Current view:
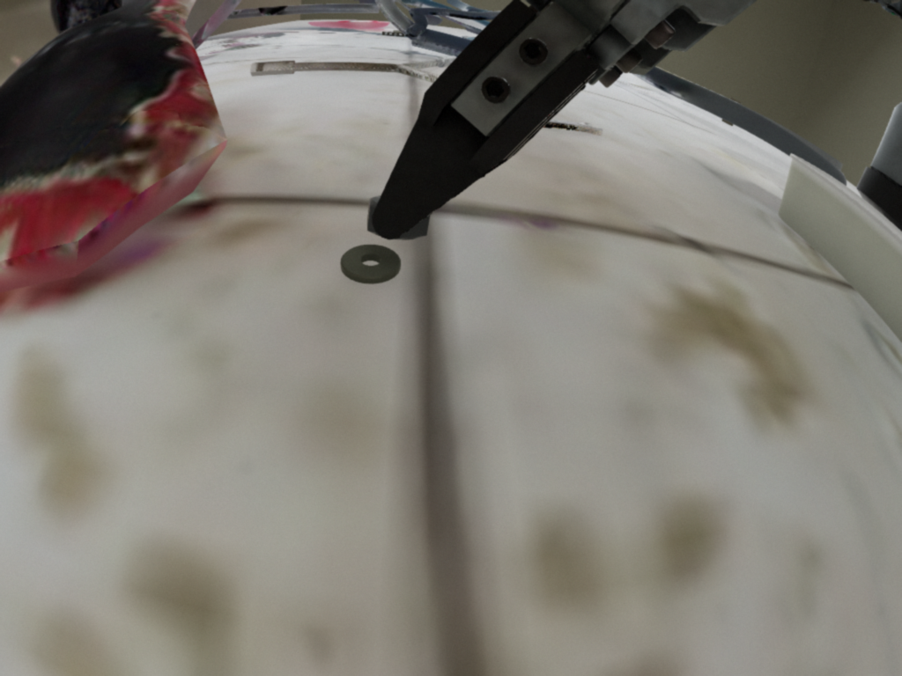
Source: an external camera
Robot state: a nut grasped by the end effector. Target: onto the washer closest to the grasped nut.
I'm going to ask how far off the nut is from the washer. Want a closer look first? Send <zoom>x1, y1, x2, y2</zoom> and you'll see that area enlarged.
<zoom>300, 170, 500, 370</zoom>
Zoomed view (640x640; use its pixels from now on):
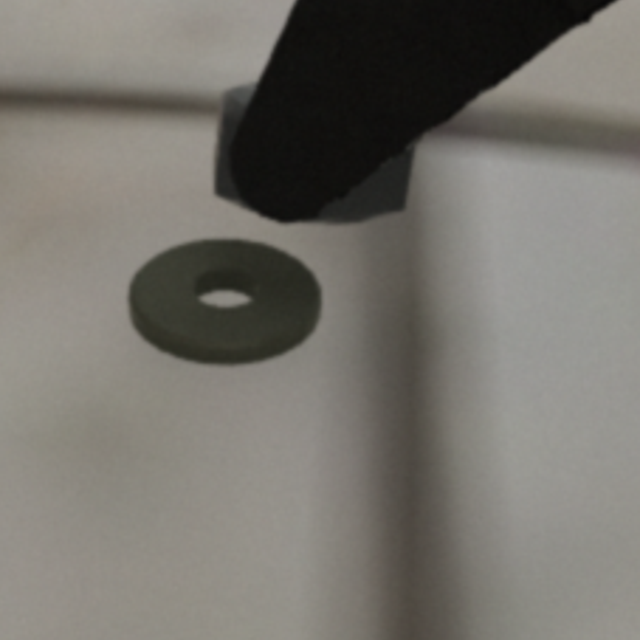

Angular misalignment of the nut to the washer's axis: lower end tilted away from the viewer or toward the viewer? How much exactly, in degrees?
13° toward

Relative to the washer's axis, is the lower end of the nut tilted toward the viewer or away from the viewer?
toward

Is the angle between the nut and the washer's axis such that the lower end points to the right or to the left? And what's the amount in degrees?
3° left

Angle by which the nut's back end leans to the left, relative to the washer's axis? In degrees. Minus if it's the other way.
-3

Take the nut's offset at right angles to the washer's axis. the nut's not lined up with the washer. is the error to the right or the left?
to the right

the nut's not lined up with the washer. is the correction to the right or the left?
to the left

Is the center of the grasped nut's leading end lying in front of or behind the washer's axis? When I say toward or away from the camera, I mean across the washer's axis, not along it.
behind

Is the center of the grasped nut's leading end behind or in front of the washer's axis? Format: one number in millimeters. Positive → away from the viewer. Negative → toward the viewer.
+3.5
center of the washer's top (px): (225, 287)
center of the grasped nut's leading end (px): (304, 196)
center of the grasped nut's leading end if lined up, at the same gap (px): (228, 214)
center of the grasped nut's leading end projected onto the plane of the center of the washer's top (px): (299, 267)
